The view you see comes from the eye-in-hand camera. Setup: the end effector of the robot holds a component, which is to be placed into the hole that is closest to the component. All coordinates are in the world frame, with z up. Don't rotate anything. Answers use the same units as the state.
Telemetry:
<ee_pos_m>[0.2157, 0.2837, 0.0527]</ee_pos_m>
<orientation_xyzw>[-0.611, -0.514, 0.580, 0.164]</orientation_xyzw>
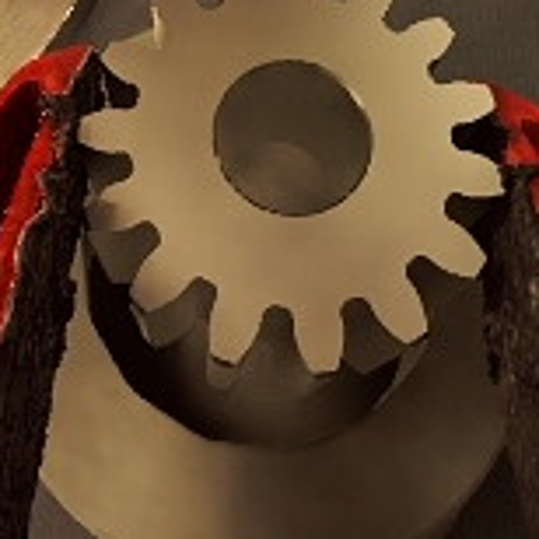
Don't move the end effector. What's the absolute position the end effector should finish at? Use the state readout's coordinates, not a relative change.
[0.2157, 0.2837, 0.0527]
